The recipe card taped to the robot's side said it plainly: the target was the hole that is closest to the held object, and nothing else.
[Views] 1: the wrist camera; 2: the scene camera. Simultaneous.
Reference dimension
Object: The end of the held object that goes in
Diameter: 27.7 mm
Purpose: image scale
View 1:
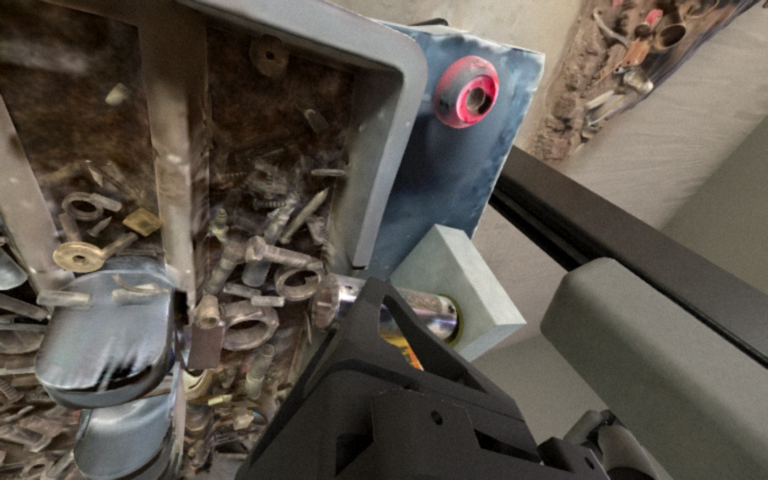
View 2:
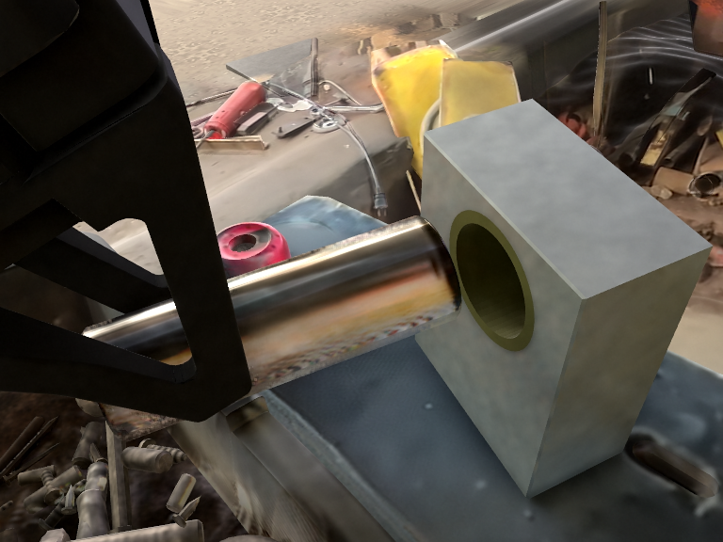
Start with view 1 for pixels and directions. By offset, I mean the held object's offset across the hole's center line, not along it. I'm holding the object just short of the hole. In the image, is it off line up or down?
up
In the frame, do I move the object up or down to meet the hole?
down
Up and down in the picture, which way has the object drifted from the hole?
Up
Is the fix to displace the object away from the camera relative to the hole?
Yes
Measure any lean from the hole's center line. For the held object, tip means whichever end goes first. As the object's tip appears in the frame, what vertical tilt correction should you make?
Tip tilted up
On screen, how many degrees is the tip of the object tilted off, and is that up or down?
6°, down
